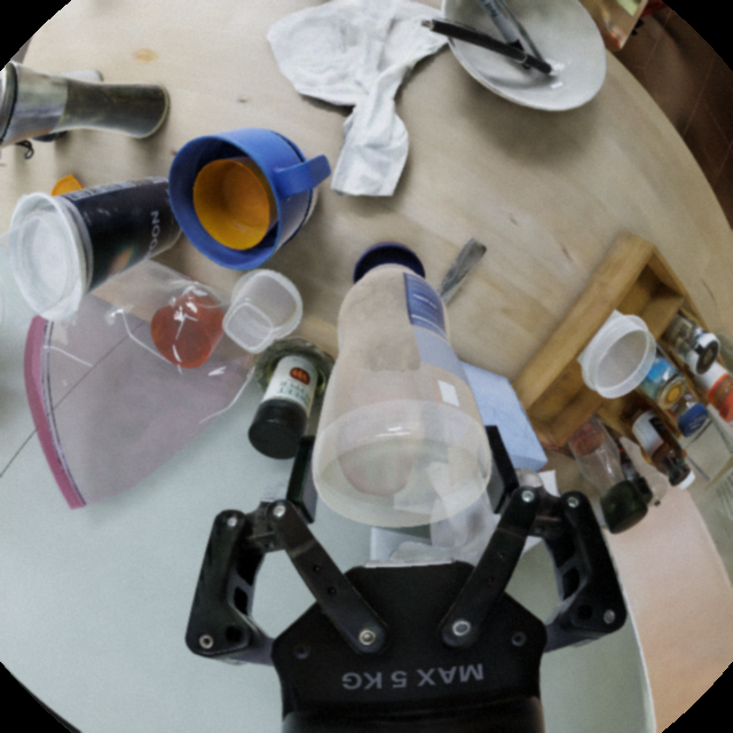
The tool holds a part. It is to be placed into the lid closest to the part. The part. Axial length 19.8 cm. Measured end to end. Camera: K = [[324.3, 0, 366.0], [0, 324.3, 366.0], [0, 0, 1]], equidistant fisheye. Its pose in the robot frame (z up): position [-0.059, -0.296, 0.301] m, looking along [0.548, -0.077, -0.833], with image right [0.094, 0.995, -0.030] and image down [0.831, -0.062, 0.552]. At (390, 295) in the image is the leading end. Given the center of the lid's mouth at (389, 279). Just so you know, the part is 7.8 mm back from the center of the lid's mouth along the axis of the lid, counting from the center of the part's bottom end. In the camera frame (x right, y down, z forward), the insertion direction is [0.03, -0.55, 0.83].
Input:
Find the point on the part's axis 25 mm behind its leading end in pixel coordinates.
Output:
(391, 307)
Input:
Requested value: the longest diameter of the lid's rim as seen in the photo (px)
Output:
68
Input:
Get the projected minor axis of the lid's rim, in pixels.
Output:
64
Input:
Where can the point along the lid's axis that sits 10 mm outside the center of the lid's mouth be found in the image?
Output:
(389, 283)
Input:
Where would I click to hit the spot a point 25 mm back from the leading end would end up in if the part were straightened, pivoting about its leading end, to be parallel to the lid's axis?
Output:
(391, 305)
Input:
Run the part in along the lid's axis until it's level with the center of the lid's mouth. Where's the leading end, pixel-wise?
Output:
(390, 292)
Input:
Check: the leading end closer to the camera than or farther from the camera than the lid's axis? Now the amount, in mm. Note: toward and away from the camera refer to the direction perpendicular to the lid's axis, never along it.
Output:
12.3 mm farther
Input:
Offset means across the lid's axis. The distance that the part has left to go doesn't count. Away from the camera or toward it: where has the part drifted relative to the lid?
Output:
Away from it
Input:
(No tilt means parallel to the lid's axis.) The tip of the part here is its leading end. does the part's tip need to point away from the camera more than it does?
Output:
yes
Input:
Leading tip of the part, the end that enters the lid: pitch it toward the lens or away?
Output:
Away
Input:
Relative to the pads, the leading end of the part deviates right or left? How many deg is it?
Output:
0.2 degrees right
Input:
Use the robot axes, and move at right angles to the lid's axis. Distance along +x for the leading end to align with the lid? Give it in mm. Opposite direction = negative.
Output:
-12.3
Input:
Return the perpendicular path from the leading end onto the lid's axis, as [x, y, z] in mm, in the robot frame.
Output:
[-12.3, -0.2, 0.0]
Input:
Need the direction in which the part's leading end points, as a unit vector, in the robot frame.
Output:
[-0.07, 0.01, -1.00]
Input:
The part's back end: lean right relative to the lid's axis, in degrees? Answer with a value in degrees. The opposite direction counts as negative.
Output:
-0.5
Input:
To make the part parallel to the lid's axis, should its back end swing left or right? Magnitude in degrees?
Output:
0.5 degrees right
